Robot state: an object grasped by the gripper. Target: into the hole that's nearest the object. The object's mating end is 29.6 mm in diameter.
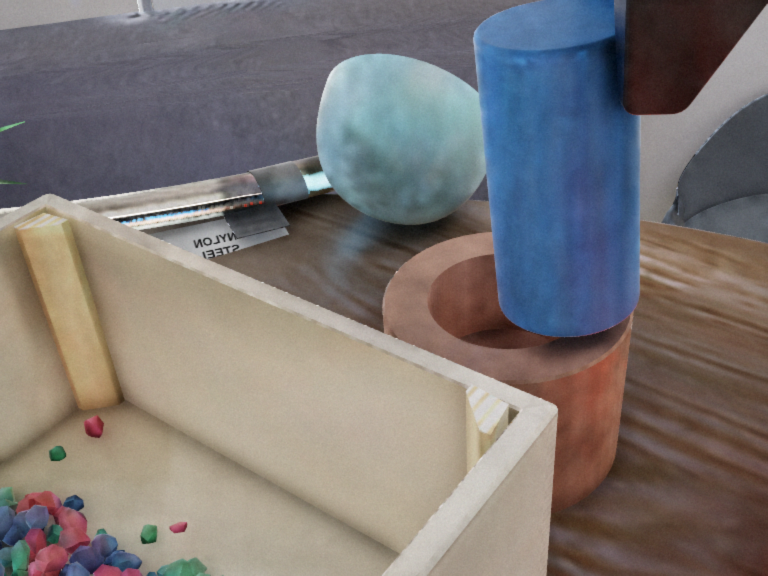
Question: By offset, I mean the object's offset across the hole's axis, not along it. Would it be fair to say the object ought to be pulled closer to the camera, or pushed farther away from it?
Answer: pushed
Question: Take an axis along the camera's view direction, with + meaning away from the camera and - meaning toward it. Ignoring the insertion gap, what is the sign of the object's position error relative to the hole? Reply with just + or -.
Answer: -
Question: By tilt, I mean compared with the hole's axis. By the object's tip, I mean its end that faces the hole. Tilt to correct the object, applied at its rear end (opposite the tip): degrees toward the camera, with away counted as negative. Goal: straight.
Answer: 3°
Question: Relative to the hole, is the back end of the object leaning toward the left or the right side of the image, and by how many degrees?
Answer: Toward the left side, 6 degrees
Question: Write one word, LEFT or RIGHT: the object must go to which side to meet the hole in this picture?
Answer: LEFT
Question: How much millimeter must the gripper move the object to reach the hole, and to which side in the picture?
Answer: 13.3 mm to the left
